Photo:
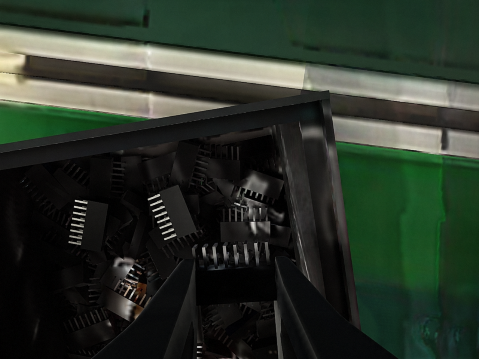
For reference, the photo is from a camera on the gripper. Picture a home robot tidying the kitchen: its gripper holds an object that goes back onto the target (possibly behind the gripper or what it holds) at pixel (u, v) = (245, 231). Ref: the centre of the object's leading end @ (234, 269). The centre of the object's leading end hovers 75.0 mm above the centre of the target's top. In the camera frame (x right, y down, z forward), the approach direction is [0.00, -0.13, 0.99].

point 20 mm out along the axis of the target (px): (246, 244)
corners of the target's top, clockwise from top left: (220, 222), (270, 221), (270, 241), (220, 242)
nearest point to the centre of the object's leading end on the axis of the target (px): (248, 302)
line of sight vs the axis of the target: 13.8°
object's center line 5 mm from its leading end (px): (231, 274)
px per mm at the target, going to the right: 2.4
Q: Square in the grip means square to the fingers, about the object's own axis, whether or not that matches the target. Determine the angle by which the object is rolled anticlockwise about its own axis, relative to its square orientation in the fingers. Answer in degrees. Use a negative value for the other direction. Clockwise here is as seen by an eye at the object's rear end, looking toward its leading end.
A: 4.8
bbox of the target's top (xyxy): [220, 221, 270, 242]
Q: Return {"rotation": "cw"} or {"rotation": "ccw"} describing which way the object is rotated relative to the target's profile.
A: {"rotation": "ccw"}
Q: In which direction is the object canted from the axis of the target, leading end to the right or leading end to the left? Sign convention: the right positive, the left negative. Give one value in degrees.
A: 6.1
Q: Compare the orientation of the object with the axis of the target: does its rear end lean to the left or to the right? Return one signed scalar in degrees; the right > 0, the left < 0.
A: -6.1
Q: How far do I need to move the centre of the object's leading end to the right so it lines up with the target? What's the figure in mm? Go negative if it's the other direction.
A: 4
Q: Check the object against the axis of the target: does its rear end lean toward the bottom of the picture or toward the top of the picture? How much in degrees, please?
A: up, 2.0°
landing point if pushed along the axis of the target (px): (236, 210)
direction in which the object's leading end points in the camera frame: [0.11, -0.09, 0.99]
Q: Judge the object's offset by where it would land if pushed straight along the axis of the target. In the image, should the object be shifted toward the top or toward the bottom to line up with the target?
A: Toward the bottom
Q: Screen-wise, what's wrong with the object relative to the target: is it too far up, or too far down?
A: It's too far up on the screen.
